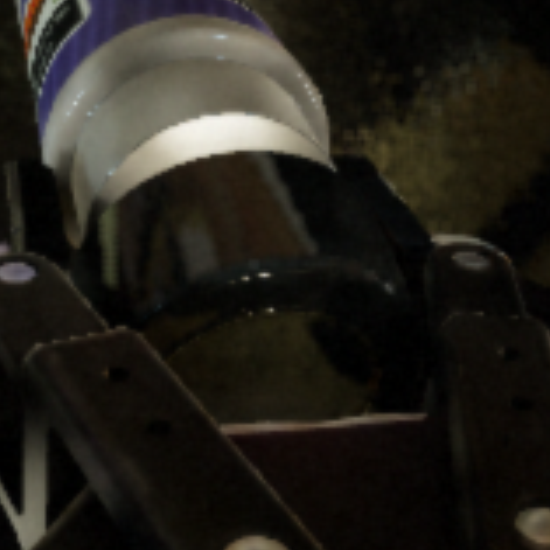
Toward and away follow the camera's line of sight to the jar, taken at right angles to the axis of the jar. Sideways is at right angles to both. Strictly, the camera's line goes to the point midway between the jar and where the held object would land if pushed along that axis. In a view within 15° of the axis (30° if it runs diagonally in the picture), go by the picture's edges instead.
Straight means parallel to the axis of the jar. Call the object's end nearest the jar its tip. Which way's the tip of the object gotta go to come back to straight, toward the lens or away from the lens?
Away
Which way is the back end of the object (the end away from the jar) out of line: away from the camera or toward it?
Away from the camera
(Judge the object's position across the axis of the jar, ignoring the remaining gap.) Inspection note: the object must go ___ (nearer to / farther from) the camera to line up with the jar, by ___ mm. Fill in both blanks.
Nearer to, 2.8 mm
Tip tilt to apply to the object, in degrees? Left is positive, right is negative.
+3.5°
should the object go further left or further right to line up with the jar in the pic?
further right
